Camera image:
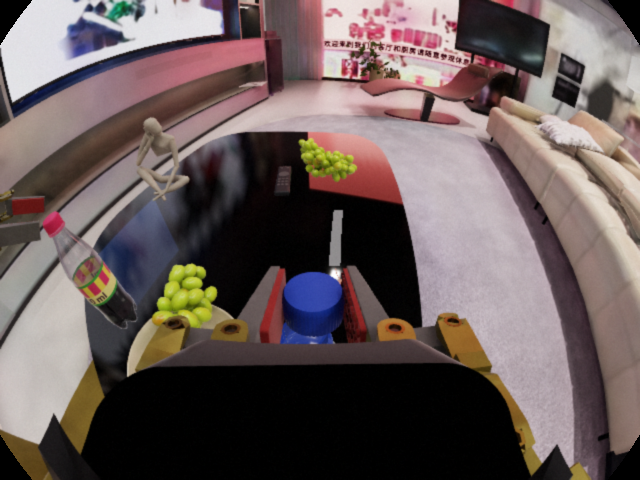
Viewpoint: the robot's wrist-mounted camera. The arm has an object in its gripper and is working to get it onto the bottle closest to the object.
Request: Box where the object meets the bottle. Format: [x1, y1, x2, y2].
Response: [260, 260, 370, 370]
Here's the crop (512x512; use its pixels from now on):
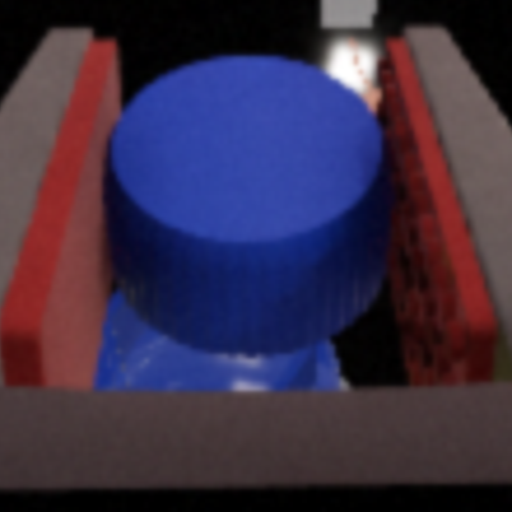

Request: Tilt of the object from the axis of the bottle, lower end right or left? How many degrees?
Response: 1° left

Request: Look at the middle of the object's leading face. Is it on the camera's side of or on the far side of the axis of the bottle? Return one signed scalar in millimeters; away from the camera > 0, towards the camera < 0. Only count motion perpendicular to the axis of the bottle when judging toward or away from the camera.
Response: 4.6

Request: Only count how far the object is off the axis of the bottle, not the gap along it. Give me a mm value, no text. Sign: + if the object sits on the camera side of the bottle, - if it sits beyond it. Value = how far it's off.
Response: -4.6

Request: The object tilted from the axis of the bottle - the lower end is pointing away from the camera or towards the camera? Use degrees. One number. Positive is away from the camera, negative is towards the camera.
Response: -12

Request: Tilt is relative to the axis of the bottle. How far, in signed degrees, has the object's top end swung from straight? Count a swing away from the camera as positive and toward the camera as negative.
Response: +12°

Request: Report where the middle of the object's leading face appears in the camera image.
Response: (249, 246)

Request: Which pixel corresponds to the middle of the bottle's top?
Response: (206, 329)

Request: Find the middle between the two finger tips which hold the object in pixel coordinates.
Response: (248, 133)

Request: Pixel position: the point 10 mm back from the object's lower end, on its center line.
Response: (247, 183)

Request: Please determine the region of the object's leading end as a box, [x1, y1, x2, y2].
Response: [110, 151, 389, 358]

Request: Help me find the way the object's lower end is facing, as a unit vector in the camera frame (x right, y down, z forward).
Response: [0.00, 0.84, 0.54]

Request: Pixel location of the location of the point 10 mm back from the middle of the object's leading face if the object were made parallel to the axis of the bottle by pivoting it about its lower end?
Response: (247, 198)

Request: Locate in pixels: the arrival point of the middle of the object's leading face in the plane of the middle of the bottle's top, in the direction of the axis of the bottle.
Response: (252, 290)
